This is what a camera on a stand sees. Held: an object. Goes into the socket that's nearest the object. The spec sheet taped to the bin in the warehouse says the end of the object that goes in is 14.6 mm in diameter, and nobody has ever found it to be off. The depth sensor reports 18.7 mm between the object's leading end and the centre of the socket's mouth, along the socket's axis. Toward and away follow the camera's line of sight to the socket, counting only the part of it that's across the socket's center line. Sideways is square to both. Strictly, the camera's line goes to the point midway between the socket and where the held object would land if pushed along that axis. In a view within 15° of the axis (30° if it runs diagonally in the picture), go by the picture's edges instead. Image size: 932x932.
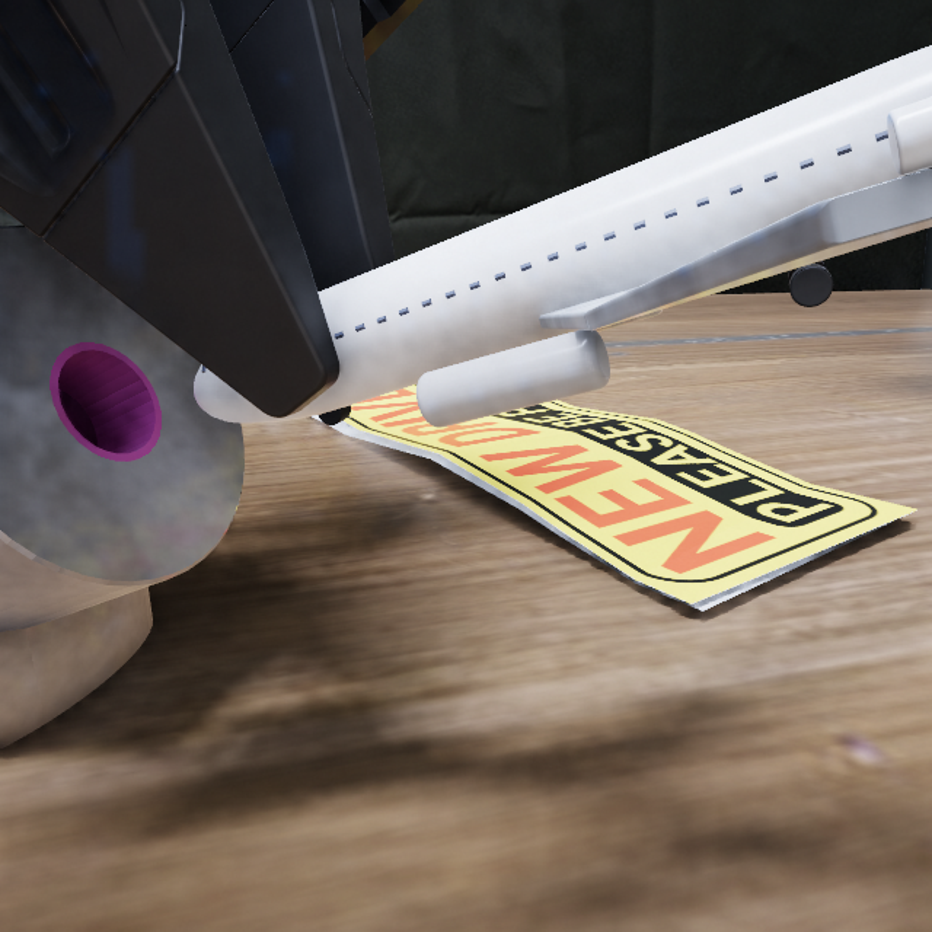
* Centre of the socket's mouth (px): (109, 401)
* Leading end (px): (201, 397)
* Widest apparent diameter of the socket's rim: 115 px
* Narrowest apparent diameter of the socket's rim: 82 px
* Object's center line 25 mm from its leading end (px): (336, 351)
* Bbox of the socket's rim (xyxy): [58, 350, 155, 453]
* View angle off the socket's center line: 45°
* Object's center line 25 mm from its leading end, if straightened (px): (332, 333)
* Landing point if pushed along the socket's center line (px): (118, 437)
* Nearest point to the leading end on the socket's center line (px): (191, 359)

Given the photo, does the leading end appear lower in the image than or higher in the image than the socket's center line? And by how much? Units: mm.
5.6 mm lower

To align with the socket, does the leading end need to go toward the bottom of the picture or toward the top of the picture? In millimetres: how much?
5.6 mm up

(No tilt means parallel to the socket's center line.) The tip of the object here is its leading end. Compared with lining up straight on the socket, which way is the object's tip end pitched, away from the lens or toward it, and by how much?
Away from the lens, 2°

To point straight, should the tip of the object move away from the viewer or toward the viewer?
toward

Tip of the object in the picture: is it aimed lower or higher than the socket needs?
higher

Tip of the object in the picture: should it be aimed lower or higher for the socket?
lower
